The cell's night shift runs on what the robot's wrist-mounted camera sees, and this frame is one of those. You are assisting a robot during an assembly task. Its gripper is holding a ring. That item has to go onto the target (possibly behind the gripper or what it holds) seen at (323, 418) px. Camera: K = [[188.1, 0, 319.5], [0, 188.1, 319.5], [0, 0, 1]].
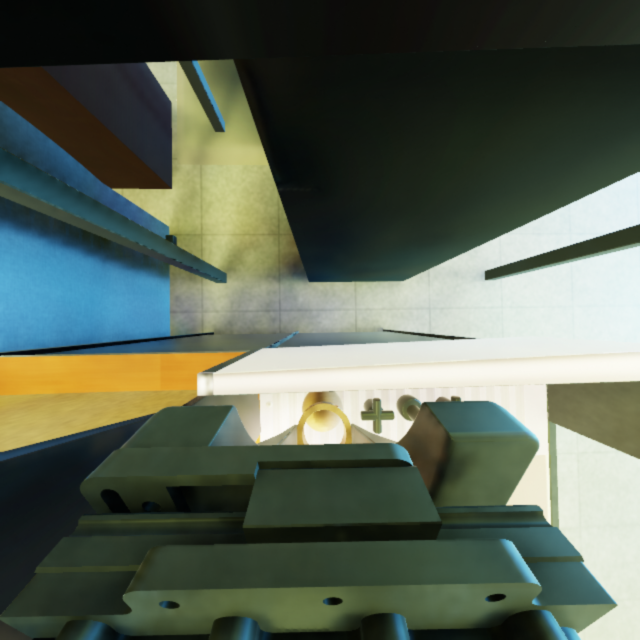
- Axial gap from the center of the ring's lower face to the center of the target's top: 15.7 mm
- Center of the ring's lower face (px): (324, 429)
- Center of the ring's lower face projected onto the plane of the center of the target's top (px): (323, 419)
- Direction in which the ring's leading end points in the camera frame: [0.01, 0.32, 0.95]
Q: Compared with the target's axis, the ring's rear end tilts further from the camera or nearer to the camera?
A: Nearer
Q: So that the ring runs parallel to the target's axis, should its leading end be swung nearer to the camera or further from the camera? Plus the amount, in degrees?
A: Nearer, 18 degrees
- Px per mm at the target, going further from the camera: 1.1
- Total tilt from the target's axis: 18 degrees
